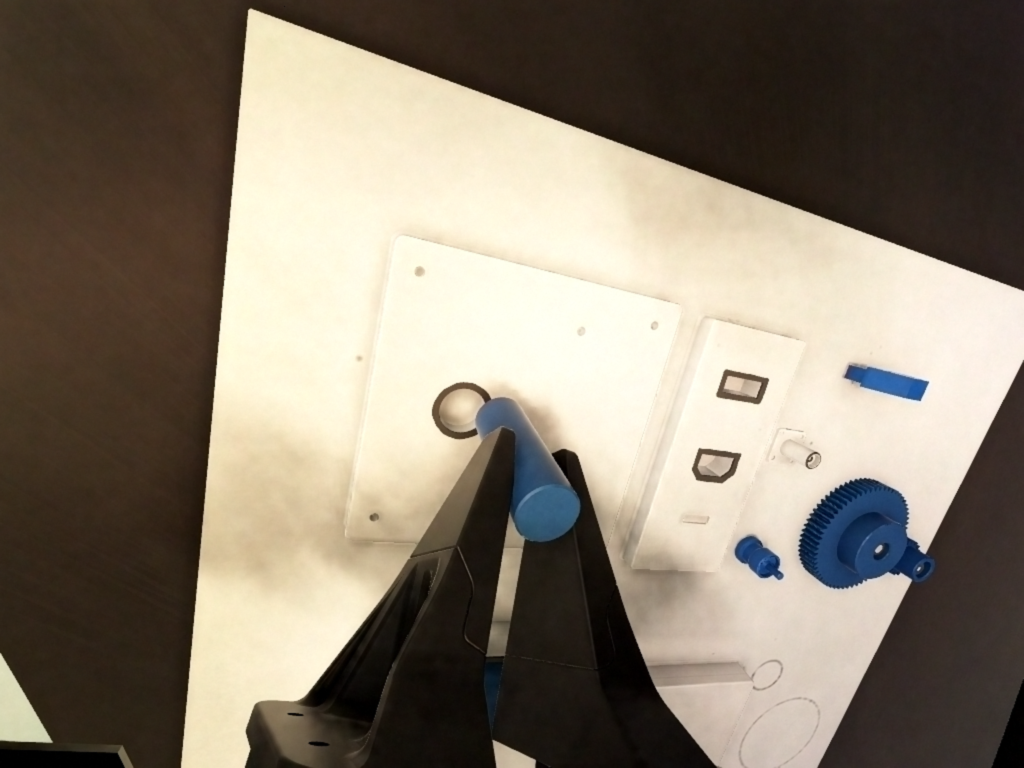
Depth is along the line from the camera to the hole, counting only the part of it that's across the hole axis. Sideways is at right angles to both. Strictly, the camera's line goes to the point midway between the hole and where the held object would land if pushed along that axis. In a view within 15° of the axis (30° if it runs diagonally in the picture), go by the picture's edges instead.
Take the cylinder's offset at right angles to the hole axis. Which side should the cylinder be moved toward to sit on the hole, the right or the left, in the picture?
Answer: left
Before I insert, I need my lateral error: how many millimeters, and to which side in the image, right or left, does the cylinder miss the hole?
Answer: 9.5 mm, right
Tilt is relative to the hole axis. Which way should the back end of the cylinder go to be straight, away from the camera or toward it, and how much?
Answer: Toward the camera, 5.2 degrees.
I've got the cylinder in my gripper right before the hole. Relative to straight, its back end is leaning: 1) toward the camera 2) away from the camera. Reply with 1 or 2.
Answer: 2
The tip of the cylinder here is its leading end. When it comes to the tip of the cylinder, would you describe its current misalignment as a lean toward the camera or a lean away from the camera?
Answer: Toward
